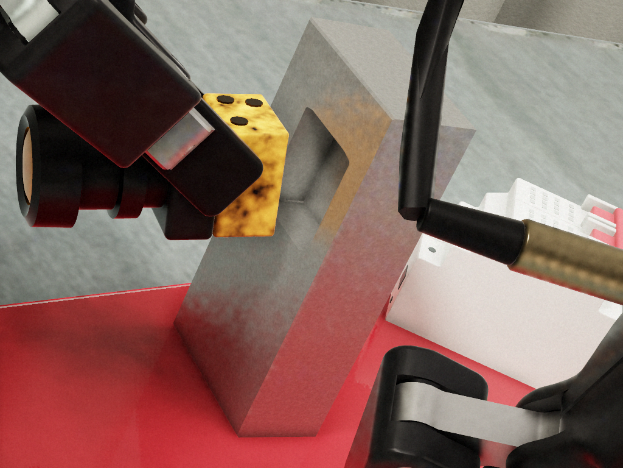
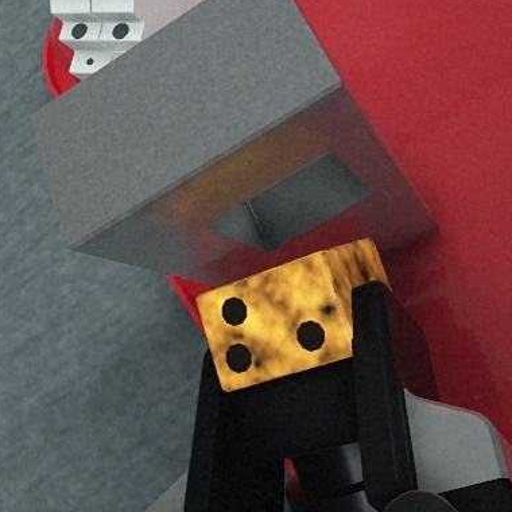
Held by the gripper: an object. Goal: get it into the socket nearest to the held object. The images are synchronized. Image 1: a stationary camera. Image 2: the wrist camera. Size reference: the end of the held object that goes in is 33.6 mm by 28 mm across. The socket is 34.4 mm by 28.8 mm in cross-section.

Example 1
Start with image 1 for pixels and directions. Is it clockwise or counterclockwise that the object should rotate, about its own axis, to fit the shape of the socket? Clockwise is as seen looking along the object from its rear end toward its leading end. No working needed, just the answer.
clockwise

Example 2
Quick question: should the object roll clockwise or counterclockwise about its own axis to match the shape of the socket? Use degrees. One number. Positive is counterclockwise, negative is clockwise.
-9

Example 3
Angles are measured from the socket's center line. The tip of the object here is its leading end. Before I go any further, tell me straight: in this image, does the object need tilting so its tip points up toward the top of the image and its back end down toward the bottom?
No

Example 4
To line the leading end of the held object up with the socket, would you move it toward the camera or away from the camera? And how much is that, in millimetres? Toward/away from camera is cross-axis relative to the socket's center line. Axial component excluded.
toward, 5.3 mm

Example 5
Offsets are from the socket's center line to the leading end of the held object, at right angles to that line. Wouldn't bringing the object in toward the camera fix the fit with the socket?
Yes

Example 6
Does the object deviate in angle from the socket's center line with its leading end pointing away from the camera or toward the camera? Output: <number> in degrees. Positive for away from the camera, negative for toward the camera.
-15

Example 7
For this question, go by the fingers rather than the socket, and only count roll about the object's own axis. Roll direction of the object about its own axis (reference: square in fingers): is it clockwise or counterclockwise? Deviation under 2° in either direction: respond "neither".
neither
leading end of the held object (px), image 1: [268, 164]
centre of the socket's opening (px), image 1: [305, 180]
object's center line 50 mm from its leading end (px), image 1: [98, 164]
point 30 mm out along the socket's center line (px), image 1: [217, 171]
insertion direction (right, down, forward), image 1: [0.82, 0.06, 0.57]
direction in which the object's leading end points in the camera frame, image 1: [0.94, -0.02, 0.33]
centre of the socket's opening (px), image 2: [295, 208]
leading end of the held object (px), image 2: [289, 264]
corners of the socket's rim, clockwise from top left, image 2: [201, 225], [330, 149], [372, 193], [268, 253]
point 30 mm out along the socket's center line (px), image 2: [360, 342]
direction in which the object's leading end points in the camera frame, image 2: [-0.32, -0.92, 0.24]
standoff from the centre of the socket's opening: 9.9 mm
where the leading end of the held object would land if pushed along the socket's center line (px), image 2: [270, 222]
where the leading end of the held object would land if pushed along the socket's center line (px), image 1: [296, 167]

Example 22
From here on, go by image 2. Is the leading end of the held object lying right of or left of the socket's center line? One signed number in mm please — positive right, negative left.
-6.1

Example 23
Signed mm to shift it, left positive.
-6.1 mm
